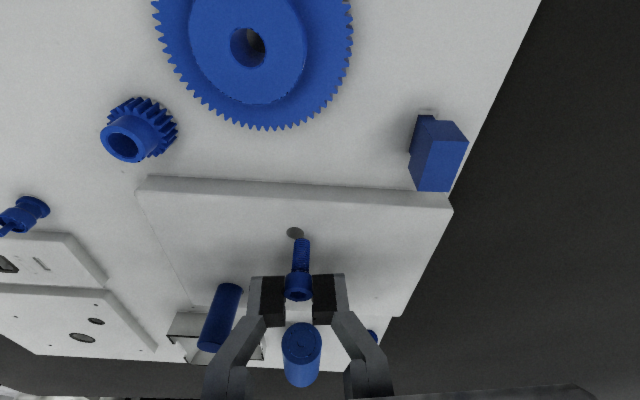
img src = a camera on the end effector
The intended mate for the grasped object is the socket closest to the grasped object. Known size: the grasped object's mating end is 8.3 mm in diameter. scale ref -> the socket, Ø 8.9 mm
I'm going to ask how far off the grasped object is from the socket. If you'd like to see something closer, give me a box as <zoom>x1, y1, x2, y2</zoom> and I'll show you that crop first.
<zoom>230, 190, 330, 290</zoom>
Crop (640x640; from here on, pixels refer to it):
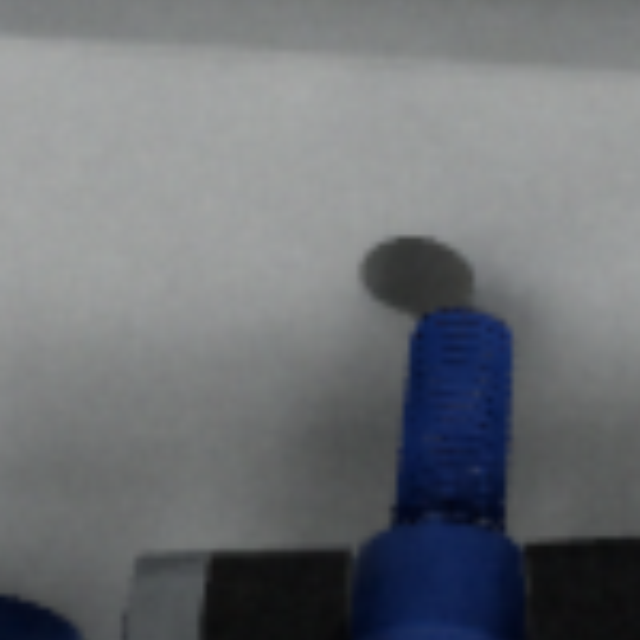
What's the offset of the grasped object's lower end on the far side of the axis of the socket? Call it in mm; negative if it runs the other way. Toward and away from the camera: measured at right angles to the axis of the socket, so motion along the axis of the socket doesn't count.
2.4
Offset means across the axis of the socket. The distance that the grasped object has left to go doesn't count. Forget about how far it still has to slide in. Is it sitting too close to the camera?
No
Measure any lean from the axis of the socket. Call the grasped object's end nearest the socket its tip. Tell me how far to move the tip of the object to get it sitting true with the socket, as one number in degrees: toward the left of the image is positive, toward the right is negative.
-1.8°
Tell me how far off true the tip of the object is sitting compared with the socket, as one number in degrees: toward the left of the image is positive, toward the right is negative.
1.8°
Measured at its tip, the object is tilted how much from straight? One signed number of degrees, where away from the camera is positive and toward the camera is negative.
-3.7°
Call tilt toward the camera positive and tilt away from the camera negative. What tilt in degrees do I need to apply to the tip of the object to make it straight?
-3.7°
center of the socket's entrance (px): [416, 277]
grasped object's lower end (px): [462, 335]
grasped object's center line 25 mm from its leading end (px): [439, 626]
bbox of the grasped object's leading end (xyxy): [410, 303, 514, 366]
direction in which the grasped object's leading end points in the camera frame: [0.01, -0.70, 0.72]
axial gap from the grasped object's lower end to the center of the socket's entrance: 3.5 mm
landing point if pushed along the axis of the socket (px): [466, 303]
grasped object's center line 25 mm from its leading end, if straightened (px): [430, 613]
